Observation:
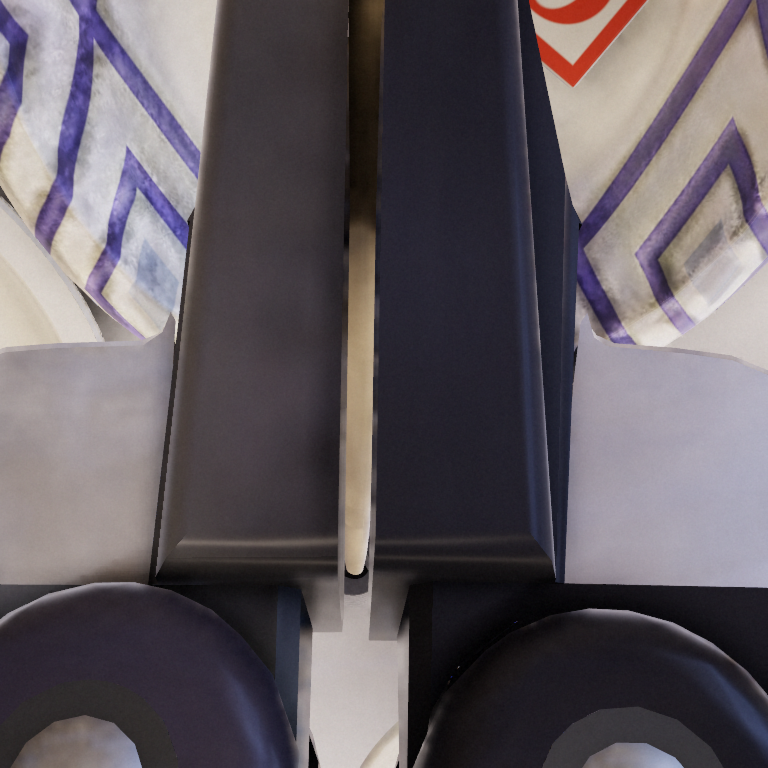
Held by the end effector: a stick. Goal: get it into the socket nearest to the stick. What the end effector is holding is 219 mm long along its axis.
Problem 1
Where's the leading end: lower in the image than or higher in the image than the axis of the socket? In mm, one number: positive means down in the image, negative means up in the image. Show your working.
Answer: Leading end at [354, 568], socket at [353, 563]
Gap along the axis ≈ 6.6 mm
Pushed straight in, it lands at [354, 573]
Its miss has a component of 9.9 px down in the image
Scale that way ≈ 4.15 px/mm
Offset = 9.9 / 4.15 = 2.4 mm
Answer: 2.4
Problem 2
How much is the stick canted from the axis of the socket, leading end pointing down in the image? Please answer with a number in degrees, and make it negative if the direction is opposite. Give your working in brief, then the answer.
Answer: Leading end at [354, 568]
50 mm back along its center line: [356, 520]
If it were straight, that would be at [356, 516]
The difference has a component of 3.3 px down in the image
At about 5.44 px/mm, that's 3.3 / 5.44 = 0.6 mm
Its tail end leans asin(0.6 / 50) = 1° that way, so its leading end points up in the image
Answer: -1
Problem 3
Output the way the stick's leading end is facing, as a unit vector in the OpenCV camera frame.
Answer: [-0.04, 0.37, 0.93]
